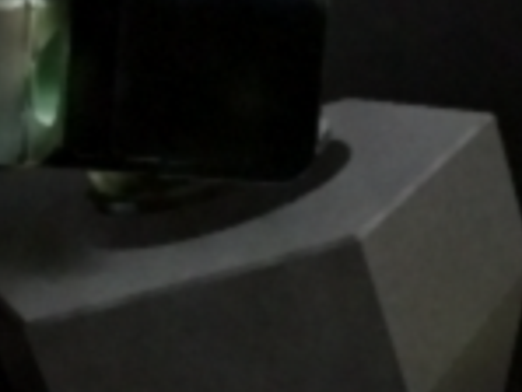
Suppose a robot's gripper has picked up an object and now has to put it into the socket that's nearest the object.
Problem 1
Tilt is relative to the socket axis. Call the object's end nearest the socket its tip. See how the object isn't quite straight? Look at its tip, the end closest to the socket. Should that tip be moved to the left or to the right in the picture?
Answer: Right

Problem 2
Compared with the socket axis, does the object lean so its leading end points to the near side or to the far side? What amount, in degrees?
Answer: Near side, 0.2 degrees
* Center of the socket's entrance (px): (215, 190)
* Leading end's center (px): (209, 171)
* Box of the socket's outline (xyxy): [81, 138, 351, 249]
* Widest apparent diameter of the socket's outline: 284 px
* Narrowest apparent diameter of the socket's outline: 73 px
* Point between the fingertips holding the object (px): (304, 53)
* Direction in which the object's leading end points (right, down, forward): [0.23, 0.95, 0.20]
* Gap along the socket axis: 1.8 mm
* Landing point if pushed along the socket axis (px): (213, 184)
